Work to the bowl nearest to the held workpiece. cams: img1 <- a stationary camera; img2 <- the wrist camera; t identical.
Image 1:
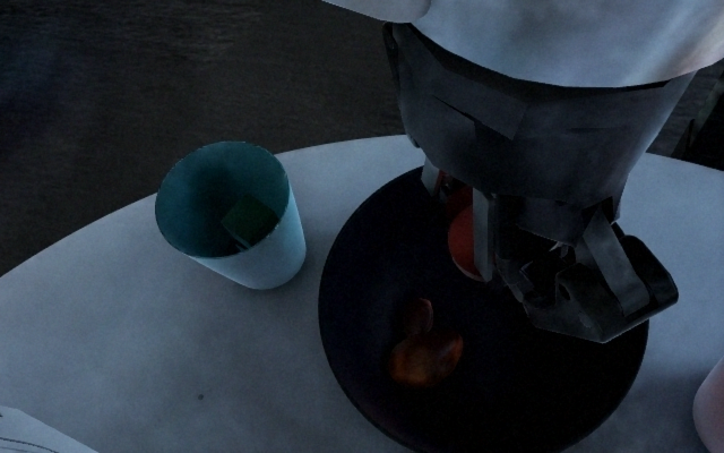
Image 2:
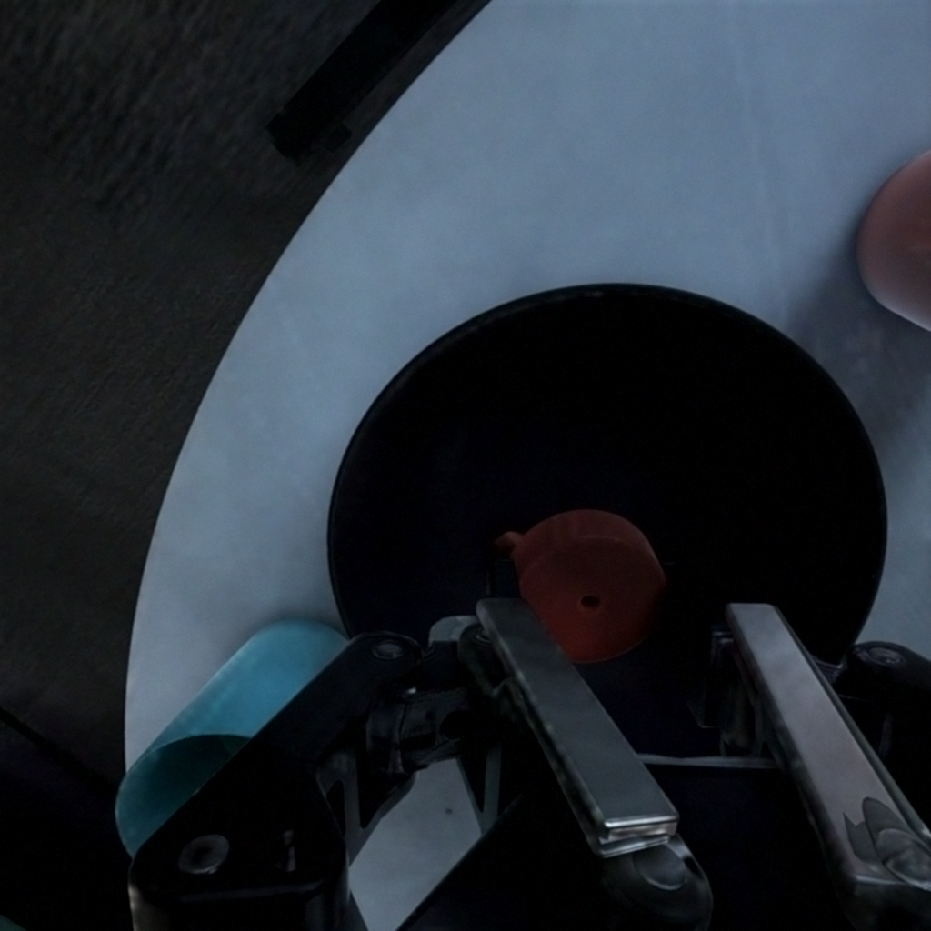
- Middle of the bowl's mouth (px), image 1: (474, 294)
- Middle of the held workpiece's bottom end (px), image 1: (489, 244)
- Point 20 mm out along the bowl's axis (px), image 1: (475, 281)
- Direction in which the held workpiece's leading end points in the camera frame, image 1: [0.23, 0.30, 0.93]
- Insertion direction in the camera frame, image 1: [0.16, 0.42, 0.89]
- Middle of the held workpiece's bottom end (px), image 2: (579, 572)
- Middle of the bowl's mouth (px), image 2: (595, 566)
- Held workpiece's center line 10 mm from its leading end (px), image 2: (586, 596)
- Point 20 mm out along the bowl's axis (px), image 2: (604, 599)
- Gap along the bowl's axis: 30.7 mm
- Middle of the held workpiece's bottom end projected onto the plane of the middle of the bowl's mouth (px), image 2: (568, 523)
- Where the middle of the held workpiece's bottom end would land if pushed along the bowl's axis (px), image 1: (487, 267)
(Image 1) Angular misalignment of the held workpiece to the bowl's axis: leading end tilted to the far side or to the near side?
Far side
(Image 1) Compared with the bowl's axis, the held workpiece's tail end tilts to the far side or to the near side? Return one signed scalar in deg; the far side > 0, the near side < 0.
-7
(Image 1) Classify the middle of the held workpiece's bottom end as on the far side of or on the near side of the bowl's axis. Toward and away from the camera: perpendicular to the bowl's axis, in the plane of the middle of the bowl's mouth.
Far side
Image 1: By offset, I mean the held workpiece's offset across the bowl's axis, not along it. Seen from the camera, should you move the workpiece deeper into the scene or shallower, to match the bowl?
Shallower
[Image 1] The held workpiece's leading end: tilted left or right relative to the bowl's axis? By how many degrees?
3° right
